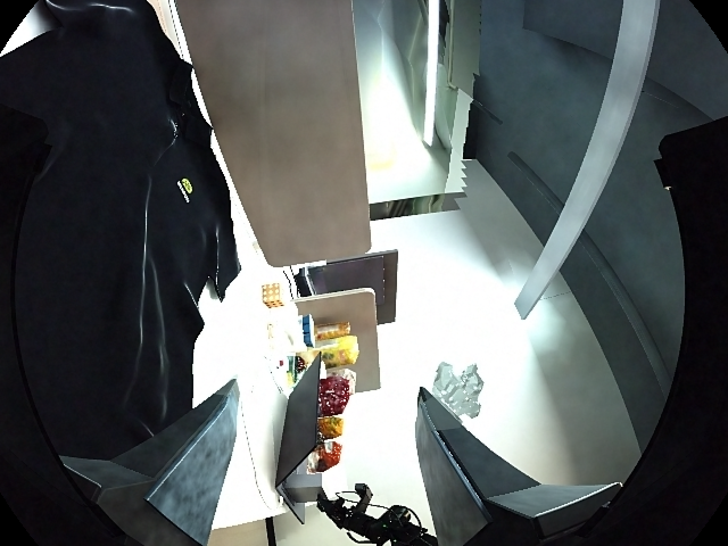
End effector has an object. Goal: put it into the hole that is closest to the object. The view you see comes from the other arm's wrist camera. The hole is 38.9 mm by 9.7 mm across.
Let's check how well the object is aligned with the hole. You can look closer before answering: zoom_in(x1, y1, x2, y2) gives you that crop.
zoom_in(270, 420, 390, 540)
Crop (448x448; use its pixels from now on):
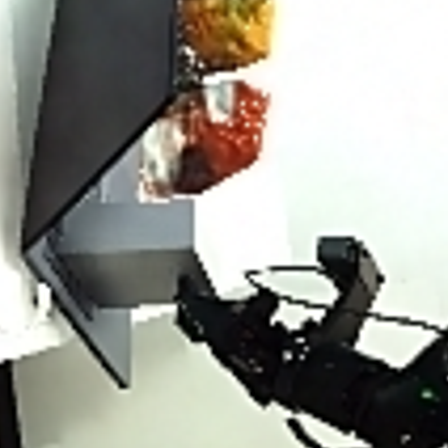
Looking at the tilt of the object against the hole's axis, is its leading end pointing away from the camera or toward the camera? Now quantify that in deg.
toward, 1°
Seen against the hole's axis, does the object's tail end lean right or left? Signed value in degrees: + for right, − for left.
-4
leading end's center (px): [193, 287]
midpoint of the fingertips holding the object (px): [184, 308]
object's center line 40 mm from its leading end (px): [189, 334]
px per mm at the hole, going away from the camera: 0.6
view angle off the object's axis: 63°
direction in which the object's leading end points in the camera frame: [-0.03, -0.33, 0.95]
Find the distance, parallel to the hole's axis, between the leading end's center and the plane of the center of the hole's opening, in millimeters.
Unclear at this size: probably 0 to 64 mm. A closer look would help.
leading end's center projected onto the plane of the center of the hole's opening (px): [193, 283]
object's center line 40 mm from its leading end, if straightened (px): [193, 334]
